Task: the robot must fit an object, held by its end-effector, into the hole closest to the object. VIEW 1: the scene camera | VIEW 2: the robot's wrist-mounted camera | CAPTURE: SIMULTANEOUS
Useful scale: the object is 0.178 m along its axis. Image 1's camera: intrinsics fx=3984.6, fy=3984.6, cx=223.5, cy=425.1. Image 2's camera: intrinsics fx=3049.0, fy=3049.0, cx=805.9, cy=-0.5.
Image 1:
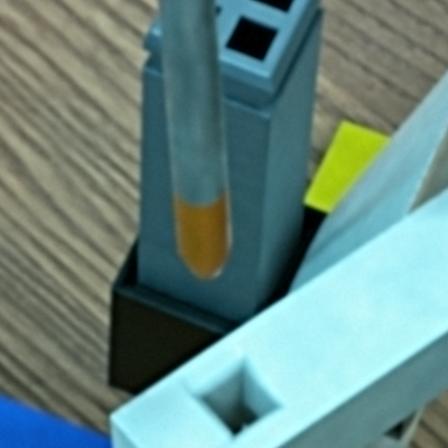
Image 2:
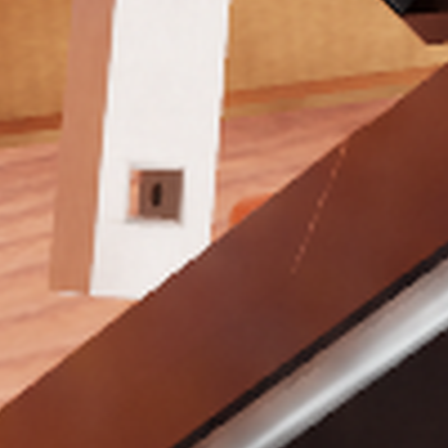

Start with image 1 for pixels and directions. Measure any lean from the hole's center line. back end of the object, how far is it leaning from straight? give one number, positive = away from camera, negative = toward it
+7°

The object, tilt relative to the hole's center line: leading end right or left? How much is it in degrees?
Right, 2°

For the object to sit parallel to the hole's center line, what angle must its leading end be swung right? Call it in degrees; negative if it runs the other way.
-2

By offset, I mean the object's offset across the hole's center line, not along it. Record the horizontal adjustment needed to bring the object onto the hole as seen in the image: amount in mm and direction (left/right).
3 mm right
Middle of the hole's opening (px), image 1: [239, 398]
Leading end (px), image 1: [206, 270]
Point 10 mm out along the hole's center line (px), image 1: [239, 354]
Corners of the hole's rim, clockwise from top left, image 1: [197, 394], [244, 361], [280, 403], [233, 436]
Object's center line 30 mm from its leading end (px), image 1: [192, 80]
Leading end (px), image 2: [241, 221]
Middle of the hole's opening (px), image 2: [155, 193]
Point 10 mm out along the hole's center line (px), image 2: [191, 194]
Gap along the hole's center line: 28 mm
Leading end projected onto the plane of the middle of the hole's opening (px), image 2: [137, 214]
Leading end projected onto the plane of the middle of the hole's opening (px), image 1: [208, 399]

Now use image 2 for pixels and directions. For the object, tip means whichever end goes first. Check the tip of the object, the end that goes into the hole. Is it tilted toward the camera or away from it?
Away from it

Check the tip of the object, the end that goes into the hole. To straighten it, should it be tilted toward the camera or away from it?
Toward the camera

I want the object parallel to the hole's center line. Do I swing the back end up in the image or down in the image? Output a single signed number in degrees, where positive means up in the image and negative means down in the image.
-3
